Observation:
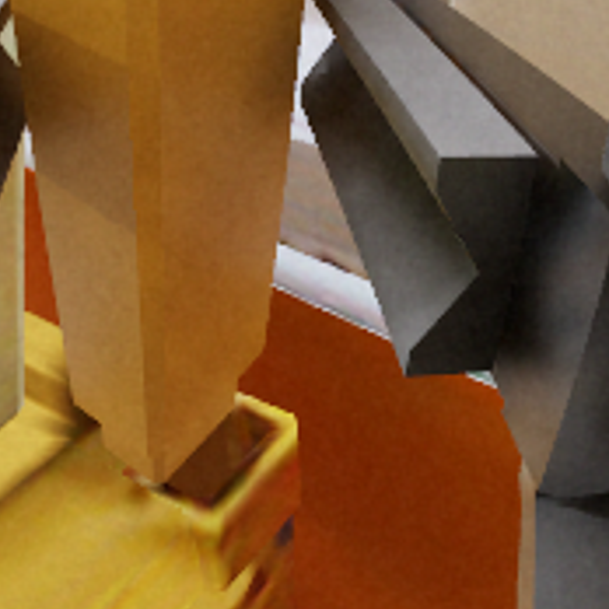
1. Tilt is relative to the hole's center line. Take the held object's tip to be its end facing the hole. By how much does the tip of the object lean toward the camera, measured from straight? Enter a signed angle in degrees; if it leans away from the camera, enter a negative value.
-16°

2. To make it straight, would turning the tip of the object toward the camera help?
Yes

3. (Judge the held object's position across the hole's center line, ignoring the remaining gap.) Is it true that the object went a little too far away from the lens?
No

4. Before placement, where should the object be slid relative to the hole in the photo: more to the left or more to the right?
It should be slid more to the right.

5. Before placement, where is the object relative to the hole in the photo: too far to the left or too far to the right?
It's too far to the left.

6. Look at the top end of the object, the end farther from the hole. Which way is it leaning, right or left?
Right

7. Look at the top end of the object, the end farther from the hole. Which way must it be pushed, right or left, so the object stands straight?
Left
